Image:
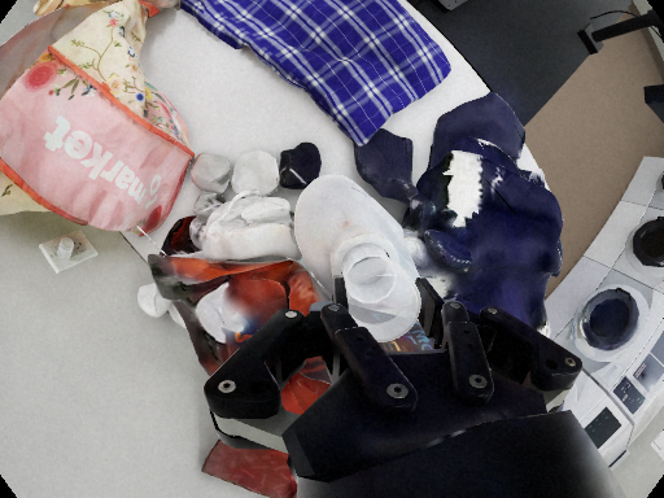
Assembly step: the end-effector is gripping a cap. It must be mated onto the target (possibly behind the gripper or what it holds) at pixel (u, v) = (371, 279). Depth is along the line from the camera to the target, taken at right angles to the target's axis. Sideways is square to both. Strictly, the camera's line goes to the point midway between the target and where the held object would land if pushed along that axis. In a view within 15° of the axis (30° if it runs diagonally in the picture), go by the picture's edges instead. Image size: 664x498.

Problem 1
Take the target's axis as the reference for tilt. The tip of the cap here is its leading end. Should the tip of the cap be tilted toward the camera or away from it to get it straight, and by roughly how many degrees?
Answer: Toward the camera, 4°
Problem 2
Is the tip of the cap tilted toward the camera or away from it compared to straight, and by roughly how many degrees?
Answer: Away from the camera, 4°
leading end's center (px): (376, 292)
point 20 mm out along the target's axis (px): (375, 290)
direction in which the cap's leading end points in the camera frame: [-0.01, -0.20, 0.98]
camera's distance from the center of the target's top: 20.6 cm
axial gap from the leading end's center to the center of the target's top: 0.0304 m
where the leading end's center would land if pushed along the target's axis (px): (369, 275)
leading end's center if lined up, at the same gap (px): (378, 297)
